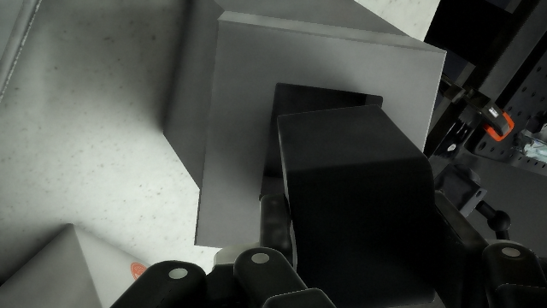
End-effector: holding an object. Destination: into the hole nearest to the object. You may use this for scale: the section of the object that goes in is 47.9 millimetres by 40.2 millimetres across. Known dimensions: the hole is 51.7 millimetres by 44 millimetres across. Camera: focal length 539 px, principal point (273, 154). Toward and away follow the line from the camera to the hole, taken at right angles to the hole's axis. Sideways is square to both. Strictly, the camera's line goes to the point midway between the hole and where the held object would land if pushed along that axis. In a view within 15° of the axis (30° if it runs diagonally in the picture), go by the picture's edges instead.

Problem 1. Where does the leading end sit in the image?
(329, 161)
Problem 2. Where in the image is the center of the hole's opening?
(319, 149)
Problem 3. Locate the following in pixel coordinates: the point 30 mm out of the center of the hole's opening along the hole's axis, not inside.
(328, 175)
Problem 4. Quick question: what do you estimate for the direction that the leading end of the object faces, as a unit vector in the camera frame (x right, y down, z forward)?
[-0.03, -0.32, 0.95]
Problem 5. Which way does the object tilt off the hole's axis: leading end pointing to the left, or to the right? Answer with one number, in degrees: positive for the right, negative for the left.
0
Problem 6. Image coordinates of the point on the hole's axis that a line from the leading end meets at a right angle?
(320, 151)
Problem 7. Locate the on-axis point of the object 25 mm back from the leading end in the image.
(338, 183)
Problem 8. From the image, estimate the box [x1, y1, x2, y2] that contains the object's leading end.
[276, 107, 380, 212]
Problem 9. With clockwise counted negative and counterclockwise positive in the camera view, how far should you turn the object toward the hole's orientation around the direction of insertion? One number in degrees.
-14°
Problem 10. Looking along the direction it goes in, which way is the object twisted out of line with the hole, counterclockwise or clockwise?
It's twisted 14° counterclockwise out of line.
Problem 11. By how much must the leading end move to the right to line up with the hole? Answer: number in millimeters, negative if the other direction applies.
-2
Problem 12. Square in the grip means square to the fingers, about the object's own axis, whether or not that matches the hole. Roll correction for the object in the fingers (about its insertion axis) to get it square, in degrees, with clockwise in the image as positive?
6°
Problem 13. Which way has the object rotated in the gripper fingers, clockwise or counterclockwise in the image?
Counterclockwise
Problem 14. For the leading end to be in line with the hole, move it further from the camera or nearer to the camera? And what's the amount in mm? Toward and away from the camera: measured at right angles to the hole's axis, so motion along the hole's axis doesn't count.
6 mm nearer
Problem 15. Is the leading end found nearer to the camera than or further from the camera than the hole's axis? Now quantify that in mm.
6 mm further
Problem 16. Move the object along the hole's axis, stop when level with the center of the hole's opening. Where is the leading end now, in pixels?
(329, 159)
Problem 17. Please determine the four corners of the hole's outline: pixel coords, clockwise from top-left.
(276, 81), (383, 96), (360, 212), (259, 200)
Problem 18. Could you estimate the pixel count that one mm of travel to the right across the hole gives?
2.4
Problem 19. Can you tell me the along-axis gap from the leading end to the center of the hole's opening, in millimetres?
2
